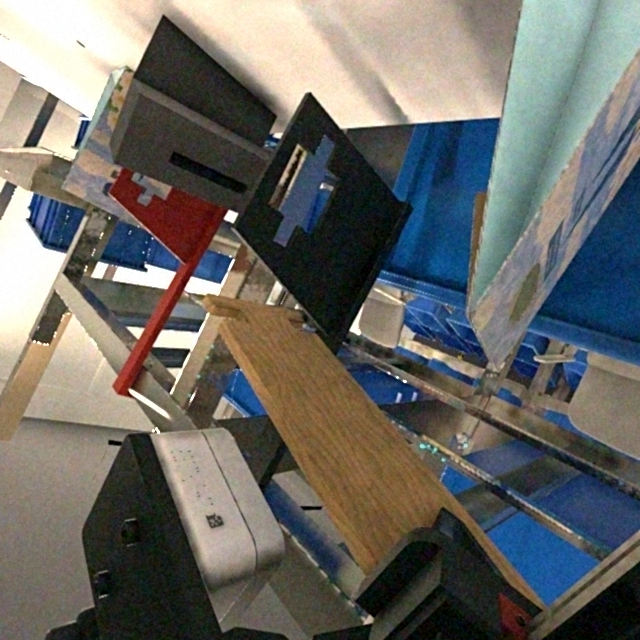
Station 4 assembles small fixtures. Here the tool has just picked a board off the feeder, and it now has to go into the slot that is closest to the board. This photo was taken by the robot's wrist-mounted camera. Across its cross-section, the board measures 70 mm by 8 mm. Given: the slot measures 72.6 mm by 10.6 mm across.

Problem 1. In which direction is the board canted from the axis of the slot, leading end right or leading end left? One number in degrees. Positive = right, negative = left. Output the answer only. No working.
-7
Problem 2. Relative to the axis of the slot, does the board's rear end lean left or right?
Right
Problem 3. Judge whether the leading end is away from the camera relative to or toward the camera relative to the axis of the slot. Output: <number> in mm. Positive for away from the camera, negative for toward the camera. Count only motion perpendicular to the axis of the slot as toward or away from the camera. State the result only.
7.6
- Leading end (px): [252, 306]
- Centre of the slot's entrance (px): [210, 174]
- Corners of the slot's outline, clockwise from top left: [173, 150], [248, 185], [243, 195], [168, 162]
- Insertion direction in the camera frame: [-0.41, -0.64, 0.64]
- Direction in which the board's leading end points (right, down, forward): [-0.52, -0.58, 0.63]
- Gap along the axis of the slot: 165.5 mm
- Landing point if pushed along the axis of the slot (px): [195, 191]
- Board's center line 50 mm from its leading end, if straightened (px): [280, 363]
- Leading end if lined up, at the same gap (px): [275, 285]
